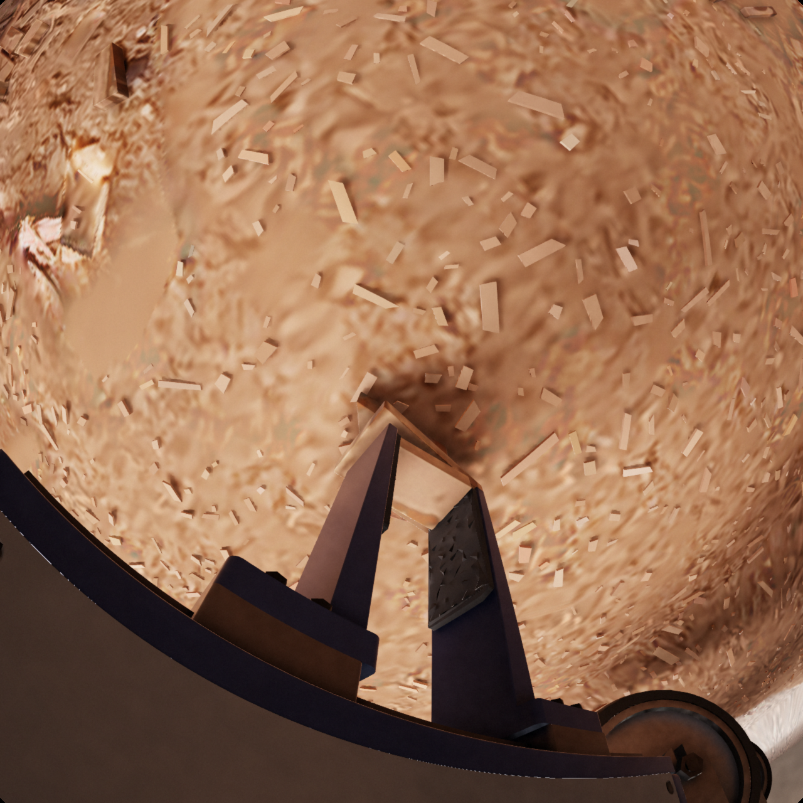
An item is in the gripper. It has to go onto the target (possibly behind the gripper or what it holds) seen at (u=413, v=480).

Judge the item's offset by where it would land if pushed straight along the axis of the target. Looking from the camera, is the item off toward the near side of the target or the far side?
Near side

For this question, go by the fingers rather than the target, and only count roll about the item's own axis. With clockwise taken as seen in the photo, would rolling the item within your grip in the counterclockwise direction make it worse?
Yes

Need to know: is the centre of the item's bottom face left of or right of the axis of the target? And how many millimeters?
1 mm right

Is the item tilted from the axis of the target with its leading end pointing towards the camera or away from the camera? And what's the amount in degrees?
0 degrees

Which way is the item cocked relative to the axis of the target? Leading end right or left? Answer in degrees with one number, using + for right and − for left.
0

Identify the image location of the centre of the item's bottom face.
(415, 478)

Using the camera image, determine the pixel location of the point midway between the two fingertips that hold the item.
(415, 484)

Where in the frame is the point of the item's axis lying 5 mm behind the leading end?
(416, 484)

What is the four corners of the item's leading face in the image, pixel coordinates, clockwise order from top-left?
(397, 431), (469, 477), (432, 519), (362, 478)

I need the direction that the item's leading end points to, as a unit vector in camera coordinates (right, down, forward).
[0.01, -0.30, 0.95]

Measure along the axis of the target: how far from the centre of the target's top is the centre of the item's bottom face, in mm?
3 mm

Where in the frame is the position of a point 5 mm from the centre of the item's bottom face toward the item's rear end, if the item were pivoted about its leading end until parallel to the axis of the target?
(415, 484)

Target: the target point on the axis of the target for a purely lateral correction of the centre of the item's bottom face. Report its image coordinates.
(413, 484)

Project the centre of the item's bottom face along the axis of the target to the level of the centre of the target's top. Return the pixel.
(415, 474)

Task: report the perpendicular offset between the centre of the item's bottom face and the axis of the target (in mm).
3
